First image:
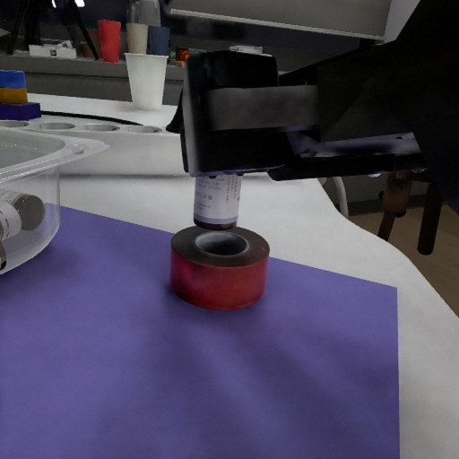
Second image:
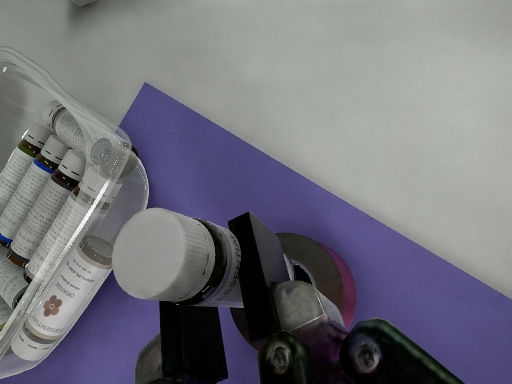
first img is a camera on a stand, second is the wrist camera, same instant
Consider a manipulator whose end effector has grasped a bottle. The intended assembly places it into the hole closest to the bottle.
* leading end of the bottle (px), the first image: [215, 223]
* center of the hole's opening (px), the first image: [221, 243]
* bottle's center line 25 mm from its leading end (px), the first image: [218, 177]
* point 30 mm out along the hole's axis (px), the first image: [226, 188]
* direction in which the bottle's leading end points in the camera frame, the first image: [-0.09, 0.94, 0.34]
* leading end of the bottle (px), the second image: [269, 278]
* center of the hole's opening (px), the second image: [283, 294]
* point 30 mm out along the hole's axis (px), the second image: [252, 295]
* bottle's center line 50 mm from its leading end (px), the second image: [205, 264]
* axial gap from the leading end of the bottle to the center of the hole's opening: 8.3 mm
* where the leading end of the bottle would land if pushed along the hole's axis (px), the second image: [276, 278]
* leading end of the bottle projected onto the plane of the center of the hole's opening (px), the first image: [213, 238]
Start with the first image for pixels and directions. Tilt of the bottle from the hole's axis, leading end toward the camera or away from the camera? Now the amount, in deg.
toward, 3°
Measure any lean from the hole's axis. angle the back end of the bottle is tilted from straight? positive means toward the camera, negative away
-3°
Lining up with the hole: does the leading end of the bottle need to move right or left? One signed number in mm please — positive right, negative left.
4.3
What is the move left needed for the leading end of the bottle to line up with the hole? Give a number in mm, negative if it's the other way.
-4.3
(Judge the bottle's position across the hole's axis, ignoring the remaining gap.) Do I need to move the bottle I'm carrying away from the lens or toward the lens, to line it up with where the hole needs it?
I need to move it toward the lens.
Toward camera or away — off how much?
5.6 mm away from the camera.
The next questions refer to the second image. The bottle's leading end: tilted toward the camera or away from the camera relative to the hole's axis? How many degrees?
away, 1°
